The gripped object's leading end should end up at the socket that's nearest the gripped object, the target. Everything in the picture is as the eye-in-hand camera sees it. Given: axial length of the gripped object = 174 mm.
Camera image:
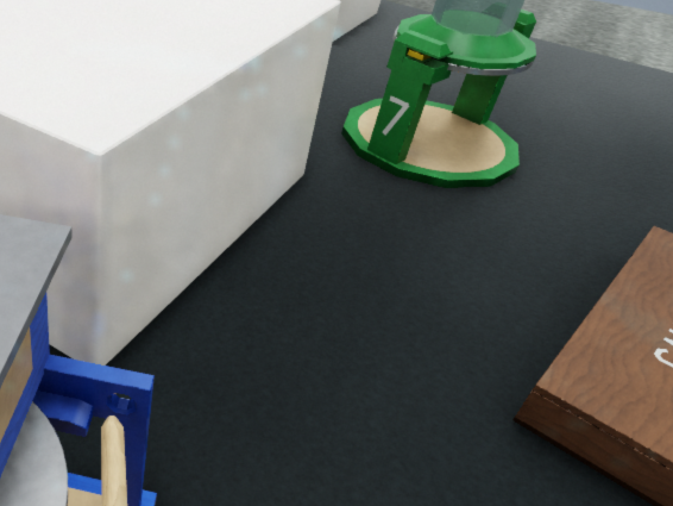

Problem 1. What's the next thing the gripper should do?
Tilt the gripped object's rear end 13° to the left and 9° away from the viewer, pivoting on its leading end. Move the gripped object 2 mm to the right and 10 mm away from the viewer. Then push it straight in.
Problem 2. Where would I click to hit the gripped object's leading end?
[111, 418]
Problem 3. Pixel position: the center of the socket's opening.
[121, 403]
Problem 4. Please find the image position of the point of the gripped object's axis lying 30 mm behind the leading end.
[113, 486]
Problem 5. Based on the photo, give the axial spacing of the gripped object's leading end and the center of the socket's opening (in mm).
15 mm
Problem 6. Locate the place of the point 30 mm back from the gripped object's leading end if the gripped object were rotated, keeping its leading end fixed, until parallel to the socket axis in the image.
[90, 491]
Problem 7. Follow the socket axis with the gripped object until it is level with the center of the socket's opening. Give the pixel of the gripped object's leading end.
[121, 387]
